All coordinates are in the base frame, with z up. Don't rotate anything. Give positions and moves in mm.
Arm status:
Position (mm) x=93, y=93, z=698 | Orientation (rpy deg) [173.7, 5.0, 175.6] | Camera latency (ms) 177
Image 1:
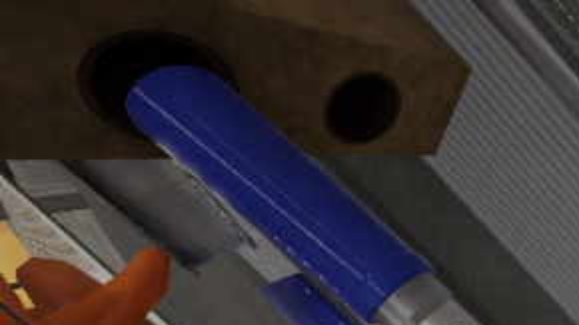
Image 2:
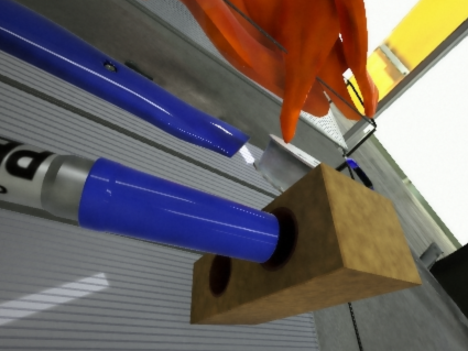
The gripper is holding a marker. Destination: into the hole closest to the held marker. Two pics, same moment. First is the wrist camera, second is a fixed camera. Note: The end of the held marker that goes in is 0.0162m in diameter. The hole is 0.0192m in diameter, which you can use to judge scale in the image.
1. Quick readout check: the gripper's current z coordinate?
698 mm
